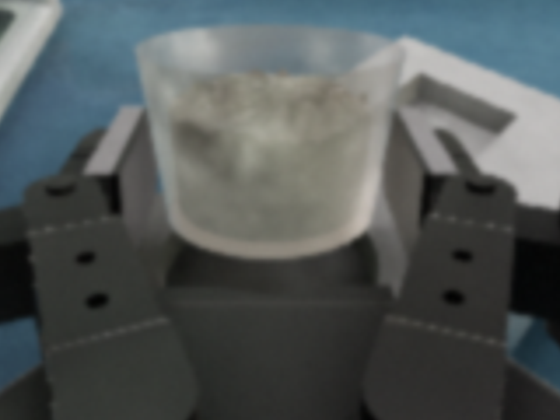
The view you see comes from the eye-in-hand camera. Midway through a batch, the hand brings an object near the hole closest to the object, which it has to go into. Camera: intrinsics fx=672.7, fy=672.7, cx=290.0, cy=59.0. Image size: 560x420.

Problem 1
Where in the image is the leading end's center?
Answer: (270, 213)
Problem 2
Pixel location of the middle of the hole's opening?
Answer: (270, 258)
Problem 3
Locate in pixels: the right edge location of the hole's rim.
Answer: (378, 260)
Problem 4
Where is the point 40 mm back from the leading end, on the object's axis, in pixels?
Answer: (271, 46)
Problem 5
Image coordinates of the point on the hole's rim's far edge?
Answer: (271, 184)
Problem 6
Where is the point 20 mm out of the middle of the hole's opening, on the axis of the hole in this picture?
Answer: (271, 194)
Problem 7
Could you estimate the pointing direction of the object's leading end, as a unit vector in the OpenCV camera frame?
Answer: [-0.01, 0.98, 0.21]
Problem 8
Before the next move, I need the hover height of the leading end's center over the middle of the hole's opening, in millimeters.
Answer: 8.3 mm
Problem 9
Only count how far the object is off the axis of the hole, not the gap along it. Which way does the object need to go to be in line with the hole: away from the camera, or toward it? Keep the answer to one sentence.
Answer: It needs to go toward the camera.
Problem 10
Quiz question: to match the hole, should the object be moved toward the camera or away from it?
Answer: Toward it
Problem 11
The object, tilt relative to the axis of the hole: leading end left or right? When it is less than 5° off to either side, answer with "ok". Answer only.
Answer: ok
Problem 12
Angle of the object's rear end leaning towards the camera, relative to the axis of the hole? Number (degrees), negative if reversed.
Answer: -20
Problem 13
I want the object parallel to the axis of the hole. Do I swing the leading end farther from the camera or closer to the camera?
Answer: Farther
